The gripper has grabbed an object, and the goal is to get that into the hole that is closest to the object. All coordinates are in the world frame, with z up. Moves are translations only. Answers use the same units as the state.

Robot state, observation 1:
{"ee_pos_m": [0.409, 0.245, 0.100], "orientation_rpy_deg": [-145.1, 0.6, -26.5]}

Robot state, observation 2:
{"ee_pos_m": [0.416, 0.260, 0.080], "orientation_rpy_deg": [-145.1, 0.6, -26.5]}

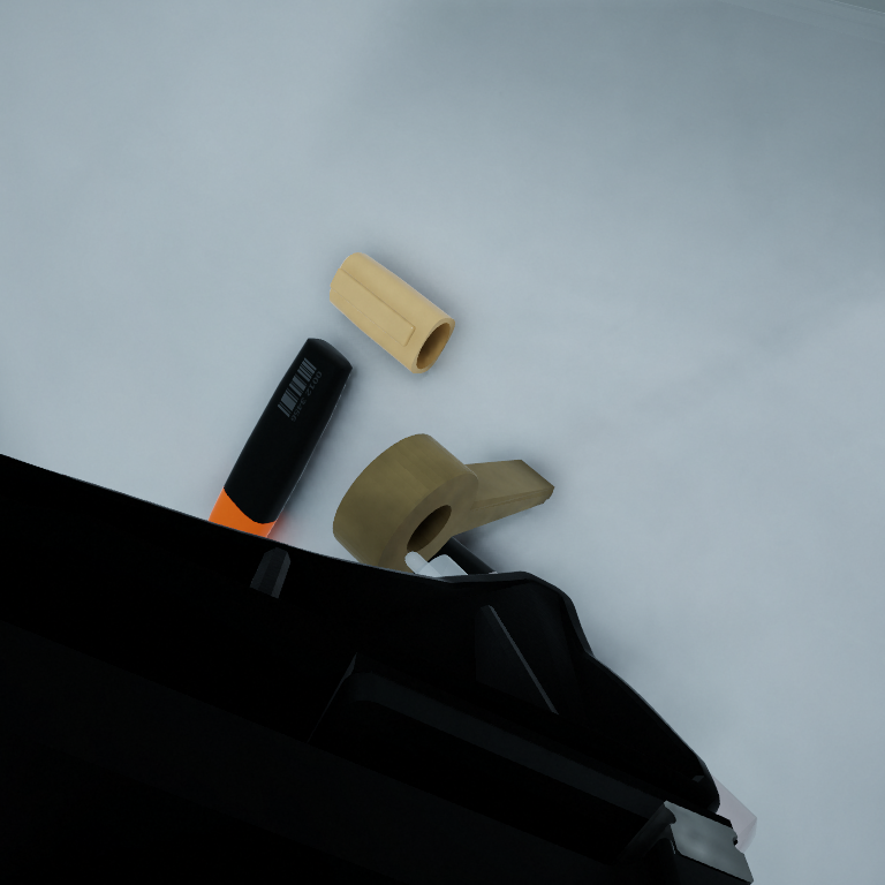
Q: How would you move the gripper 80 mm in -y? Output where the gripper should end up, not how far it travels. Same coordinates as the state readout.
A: [0.416, 0.180, 0.080]
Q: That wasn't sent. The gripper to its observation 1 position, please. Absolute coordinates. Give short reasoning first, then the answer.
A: Now at [0.416, 0.260, 0.080]
Move by [-0.007, -0.015, 0.020]
x: 0.416 - 0.007 = 0.409
y: 0.260 - 0.015 = 0.245
z: 0.080 + 0.020 = 0.100
So: [0.409, 0.245, 0.100]
